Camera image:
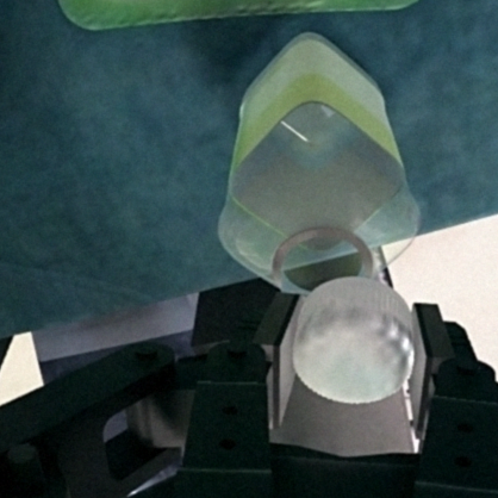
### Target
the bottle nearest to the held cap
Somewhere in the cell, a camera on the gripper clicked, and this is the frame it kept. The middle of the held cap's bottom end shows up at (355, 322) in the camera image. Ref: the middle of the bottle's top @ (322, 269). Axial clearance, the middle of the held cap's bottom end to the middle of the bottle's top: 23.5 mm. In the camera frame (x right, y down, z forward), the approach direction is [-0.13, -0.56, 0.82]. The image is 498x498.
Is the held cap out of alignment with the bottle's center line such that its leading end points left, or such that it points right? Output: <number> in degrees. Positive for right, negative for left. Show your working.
Leading end at (355, 322)
10 mm back along its center line: (353, 345)
If it were straight, that would be at (359, 348)
The difference has a component of 5.2 px left
At about 3.71 px/mm, that's 5.2 / 3.71 = 1.4 mm
Its back end leans asin(1.4 / 10) = 8° that way, so its leading end points right
So: 8
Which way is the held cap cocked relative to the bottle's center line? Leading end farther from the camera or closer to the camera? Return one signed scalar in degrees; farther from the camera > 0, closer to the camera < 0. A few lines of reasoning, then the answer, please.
If it were straight, the held cap would be seen about 47° from end-on
It's seen about 39° from end-on
Its back end leans 47 - 39 = 8° closer to the camera, so its leading end points farther from the camera
So: 8
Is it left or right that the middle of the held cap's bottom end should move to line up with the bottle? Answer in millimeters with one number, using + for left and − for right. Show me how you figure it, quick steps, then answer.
Leading end at (355, 322), bottle at (322, 269)
Gap along the axis ≈ 23.5 mm
Pushed straight on, it lands at (348, 268)
Its miss has a component of 25.7 px right
Scale that way ≈ 3.18 px/mm
Offset = 25.7 / 3.18 = 8.1 mm
So: 8.1
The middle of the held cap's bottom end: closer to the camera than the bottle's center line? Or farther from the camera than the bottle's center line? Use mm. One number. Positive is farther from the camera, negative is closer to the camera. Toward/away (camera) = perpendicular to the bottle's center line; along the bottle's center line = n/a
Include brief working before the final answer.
Leading end at (355, 322), bottle at (322, 269)
Gap along the axis ≈ 23.5 mm
Pushed straight on, it lands at (348, 268)
Its miss has a component of 1.6 px farther from the camera
Scale that way ≈ 2.4 px/mm
Offset = 1.6 / 2.4 = 0.7 mm
So: 0.7
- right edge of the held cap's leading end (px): (412, 320)
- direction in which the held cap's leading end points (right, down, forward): [0.02, -0.45, 0.89]
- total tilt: 11°
